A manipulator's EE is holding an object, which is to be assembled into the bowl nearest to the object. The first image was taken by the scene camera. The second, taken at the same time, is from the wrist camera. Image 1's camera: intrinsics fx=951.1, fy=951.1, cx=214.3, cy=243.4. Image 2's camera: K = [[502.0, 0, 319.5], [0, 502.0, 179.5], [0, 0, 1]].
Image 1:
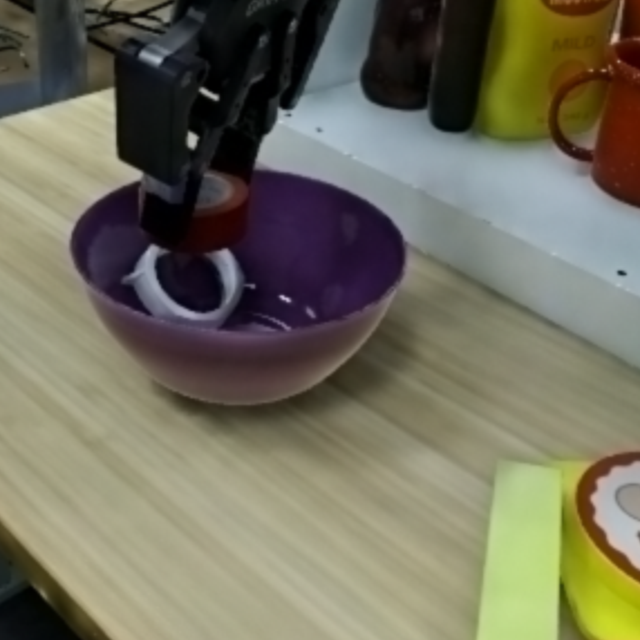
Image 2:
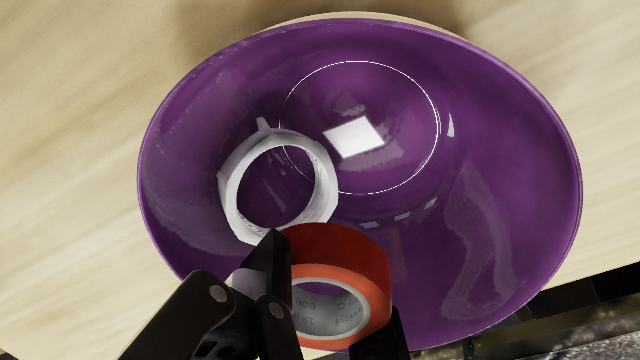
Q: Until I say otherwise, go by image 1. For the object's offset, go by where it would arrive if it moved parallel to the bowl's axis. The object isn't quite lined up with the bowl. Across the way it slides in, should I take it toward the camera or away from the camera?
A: toward

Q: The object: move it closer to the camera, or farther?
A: Closer

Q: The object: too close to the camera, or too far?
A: Too far

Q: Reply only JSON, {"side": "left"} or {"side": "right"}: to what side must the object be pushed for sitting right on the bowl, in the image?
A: {"side": "right"}

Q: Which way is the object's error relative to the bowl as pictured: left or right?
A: Left
